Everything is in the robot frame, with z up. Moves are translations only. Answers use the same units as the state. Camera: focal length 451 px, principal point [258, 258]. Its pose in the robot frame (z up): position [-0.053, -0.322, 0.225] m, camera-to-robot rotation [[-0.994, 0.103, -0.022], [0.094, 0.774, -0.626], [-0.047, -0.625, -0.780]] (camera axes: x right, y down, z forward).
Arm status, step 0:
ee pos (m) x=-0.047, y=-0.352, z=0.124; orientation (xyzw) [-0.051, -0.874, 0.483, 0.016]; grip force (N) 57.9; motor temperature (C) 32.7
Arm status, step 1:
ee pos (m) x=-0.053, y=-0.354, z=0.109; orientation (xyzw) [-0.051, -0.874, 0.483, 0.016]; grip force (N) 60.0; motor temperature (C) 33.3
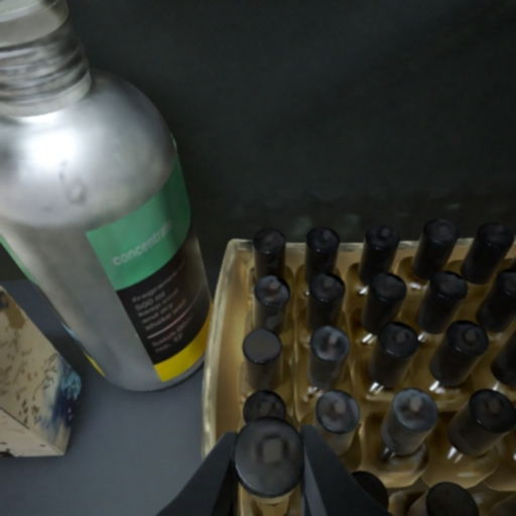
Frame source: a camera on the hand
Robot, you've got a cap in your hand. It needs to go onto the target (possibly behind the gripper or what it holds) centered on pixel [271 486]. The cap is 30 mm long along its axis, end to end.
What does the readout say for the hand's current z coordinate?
0.109 m
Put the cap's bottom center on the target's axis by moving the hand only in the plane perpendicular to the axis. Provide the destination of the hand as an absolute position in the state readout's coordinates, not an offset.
x=-0.053, y=-0.357, z=0.109
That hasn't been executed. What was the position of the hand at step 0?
x=-0.047, y=-0.352, z=0.124
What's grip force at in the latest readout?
60.0 N
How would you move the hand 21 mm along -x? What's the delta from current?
x=-0.021, y=0.000, z=0.000
